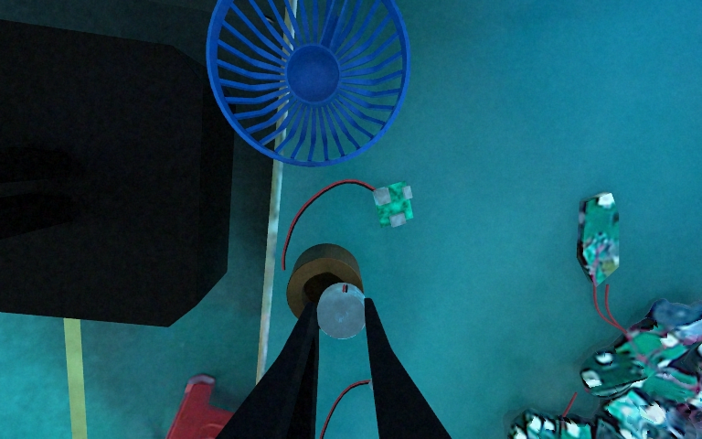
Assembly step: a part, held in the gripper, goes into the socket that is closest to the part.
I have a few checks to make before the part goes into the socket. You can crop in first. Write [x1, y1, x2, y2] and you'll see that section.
[290, 250, 430, 390]
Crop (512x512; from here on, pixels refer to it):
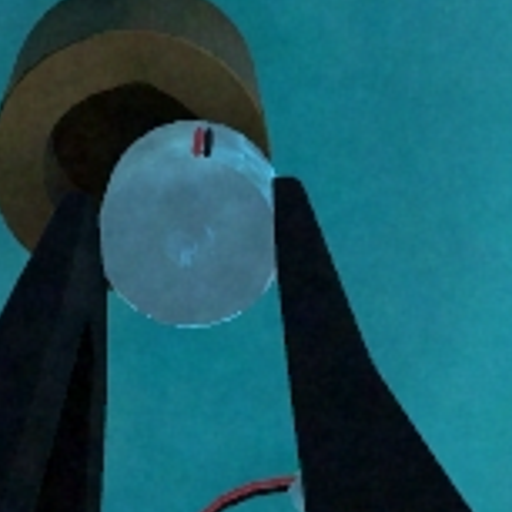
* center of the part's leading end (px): [193, 205]
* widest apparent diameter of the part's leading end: 175 px
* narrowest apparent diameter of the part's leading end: 167 px
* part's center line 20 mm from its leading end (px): [186, 270]
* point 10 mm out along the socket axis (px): [127, 198]
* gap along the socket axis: 0.62 cm
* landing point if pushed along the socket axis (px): [192, 184]
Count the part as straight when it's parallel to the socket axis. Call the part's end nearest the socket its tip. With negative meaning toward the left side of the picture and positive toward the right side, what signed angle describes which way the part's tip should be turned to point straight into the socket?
-4°
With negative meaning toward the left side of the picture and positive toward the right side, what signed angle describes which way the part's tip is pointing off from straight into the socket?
+4°
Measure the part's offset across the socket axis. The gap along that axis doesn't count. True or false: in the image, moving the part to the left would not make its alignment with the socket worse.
True
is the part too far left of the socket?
no
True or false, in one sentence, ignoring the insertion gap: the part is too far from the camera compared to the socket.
True, it is too far from the camera.
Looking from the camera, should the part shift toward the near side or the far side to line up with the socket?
Near side
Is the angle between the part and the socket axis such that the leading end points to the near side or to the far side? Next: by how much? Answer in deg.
far side, 6 deg
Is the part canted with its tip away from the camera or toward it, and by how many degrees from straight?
Tip away from the camera, 6°
